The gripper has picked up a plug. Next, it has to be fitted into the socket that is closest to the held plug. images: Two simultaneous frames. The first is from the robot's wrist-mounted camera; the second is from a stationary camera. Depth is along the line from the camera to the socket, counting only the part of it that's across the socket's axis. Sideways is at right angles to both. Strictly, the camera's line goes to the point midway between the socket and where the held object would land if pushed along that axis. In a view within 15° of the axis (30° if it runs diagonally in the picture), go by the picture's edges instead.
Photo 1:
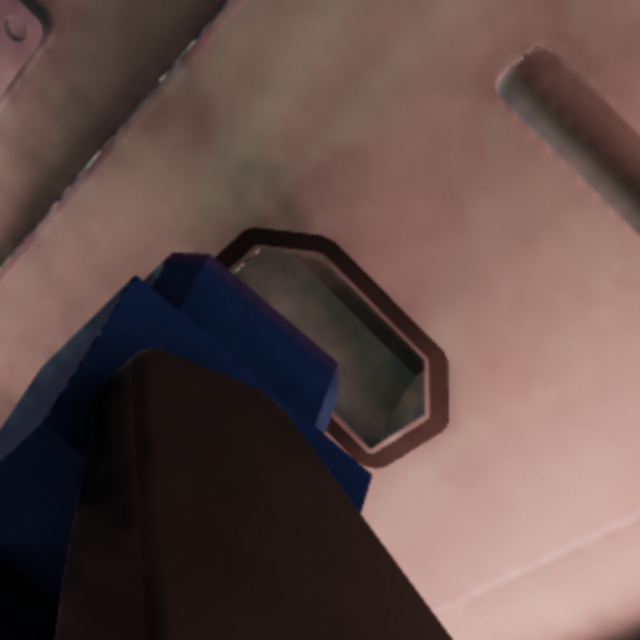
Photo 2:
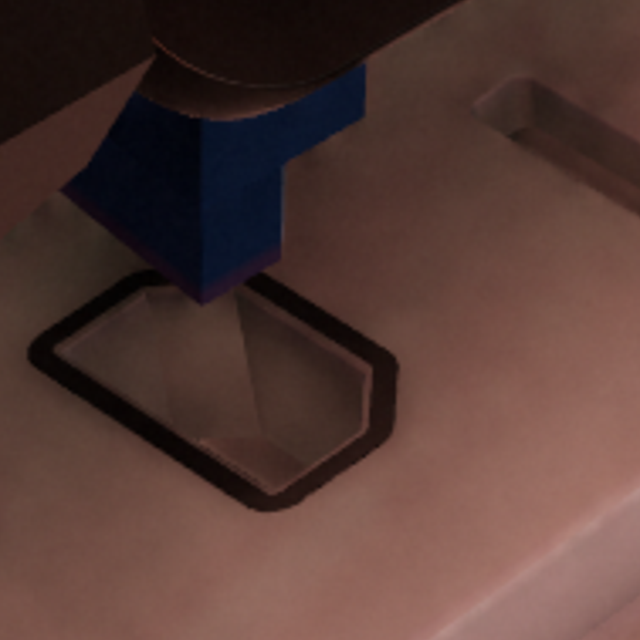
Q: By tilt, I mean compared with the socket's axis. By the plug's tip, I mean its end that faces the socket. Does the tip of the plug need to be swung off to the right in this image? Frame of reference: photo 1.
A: Yes.
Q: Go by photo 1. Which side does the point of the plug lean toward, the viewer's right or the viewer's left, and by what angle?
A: The viewer's left, 9°
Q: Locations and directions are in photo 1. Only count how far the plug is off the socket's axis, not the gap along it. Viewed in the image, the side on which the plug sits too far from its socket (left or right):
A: Left
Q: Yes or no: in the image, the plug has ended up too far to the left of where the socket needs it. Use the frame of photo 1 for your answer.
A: Yes
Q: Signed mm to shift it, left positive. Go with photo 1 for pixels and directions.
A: -5.6 mm
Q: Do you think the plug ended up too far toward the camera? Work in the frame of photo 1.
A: Yes
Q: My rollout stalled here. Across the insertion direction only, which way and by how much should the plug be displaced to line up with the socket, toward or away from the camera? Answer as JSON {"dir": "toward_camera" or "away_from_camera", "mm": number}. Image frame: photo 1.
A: {"dir": "away_from_camera", "mm": 2.3}
